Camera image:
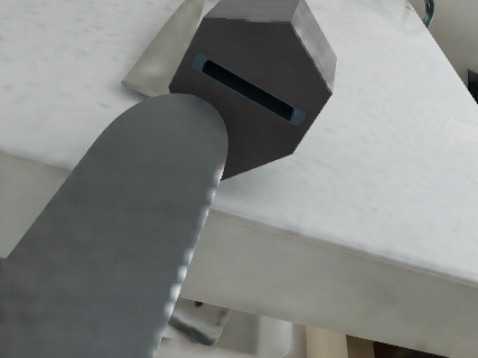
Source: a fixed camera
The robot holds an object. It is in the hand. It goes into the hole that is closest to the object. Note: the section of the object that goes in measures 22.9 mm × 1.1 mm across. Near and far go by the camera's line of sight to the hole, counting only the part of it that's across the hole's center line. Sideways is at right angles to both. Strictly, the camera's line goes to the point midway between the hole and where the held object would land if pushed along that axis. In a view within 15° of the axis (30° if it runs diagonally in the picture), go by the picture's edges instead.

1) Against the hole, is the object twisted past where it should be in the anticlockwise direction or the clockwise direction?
anticlockwise
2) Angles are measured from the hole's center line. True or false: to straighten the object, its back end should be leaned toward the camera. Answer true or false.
true
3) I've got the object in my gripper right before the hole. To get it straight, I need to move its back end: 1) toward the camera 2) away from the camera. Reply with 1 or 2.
1
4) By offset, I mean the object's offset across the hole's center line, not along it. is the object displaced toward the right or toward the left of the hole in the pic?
toward the left
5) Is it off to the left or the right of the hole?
left
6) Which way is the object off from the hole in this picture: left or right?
left
